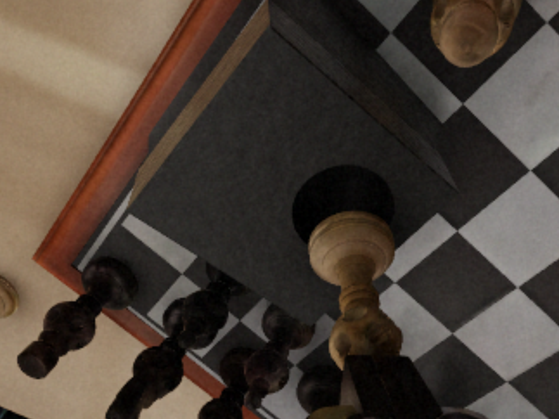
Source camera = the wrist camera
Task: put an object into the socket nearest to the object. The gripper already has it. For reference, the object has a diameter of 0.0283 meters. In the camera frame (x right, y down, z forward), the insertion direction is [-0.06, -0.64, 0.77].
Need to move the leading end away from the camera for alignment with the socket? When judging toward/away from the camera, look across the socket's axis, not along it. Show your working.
Leading end at (350, 242), socket at (343, 212)
Gap along the axis ≈ 2.6 mm
Pushed straight in, it lands at (349, 237)
Its miss has a component of 26.1 px away from the camera
Scale that way ≈ 2.54 px/mm
Offset = 26.1 / 2.54 = 10.3 mm
Answer: no
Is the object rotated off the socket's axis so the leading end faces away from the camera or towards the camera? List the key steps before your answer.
If it were straight, the object would be seen about 34° from end-on
It's seen about 43° from end-on
Its rear end leans 43 - 34 = 9° away from the camera, so its leading end points towards the camera
Answer: towards
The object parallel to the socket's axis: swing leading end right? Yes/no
no
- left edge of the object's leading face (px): (309, 250)
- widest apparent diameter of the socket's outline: 104 px
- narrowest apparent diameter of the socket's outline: 89 px
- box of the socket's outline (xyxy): [292, 165, 394, 255]
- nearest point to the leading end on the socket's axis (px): (344, 216)
